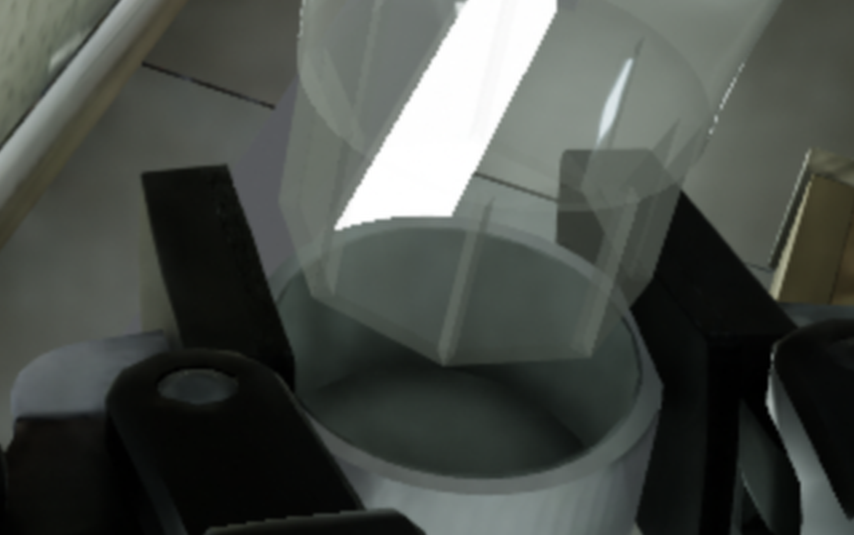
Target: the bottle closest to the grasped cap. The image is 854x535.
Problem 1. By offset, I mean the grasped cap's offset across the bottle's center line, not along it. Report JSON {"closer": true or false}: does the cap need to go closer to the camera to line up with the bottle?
{"closer": true}
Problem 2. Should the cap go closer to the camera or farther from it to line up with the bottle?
Closer
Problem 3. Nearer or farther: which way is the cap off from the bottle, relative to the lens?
Farther
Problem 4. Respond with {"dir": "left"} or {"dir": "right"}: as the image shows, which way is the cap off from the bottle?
{"dir": "right"}
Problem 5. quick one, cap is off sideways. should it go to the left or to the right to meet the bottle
to the left
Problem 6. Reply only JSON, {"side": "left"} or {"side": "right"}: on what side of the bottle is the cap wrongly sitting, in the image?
{"side": "right"}
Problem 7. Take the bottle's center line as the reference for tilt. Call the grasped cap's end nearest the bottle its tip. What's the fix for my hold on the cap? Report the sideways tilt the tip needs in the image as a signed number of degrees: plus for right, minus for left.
4.6°
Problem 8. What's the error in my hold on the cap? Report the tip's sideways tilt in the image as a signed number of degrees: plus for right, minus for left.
-4.6°
